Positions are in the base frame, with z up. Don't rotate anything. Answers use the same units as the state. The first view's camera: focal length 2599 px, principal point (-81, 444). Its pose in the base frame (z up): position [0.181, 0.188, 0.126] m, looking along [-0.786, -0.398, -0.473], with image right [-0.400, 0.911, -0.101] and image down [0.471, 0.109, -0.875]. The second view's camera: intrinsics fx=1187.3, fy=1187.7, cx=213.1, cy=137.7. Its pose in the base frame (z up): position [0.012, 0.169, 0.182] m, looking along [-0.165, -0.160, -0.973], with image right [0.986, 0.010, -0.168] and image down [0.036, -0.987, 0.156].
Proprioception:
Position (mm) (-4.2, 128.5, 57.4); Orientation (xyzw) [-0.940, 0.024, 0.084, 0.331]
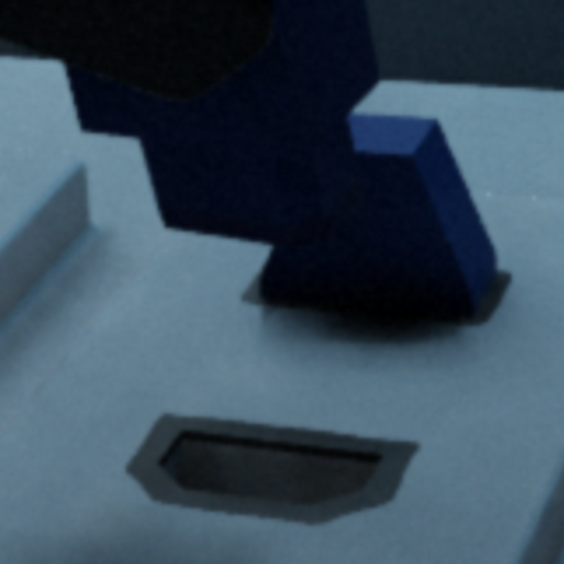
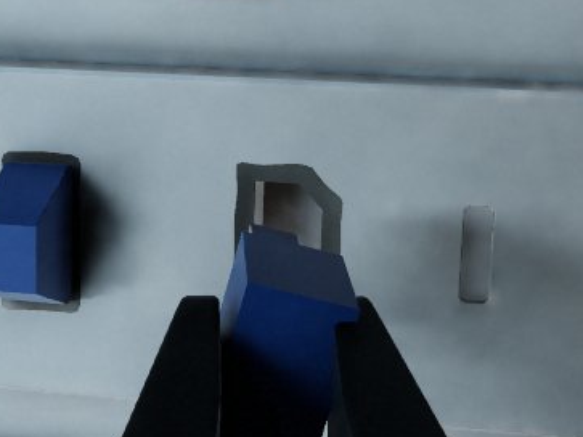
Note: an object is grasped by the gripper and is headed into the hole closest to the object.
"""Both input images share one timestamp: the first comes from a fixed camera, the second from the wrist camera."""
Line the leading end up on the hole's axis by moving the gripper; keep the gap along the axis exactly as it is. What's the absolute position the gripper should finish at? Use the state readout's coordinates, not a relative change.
(-4.0, 128.5, 57.4)
